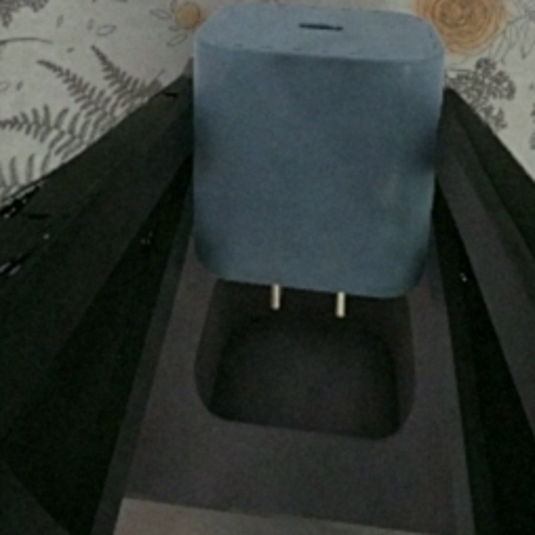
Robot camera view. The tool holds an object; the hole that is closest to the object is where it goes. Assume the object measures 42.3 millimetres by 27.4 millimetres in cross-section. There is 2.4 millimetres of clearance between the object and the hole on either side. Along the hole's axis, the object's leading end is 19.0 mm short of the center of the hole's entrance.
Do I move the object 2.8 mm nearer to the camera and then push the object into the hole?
Not yet. That move goes the wrong way. Tilt the object's tail end 18° nearer to the camera, pivoting on its leading end. Move the object 2.8 mm further from the camera. Then slide it straight in.
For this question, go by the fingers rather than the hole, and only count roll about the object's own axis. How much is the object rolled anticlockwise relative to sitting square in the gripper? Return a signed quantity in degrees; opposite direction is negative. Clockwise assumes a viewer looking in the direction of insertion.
-1
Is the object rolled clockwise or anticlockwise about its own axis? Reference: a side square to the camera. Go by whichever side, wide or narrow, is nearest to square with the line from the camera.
Clockwise
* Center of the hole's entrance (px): (307, 333)
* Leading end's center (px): (308, 301)
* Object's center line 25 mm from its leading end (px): (313, 188)
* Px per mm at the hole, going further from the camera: 5.3
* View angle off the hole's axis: 23°
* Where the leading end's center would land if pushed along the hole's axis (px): (306, 348)
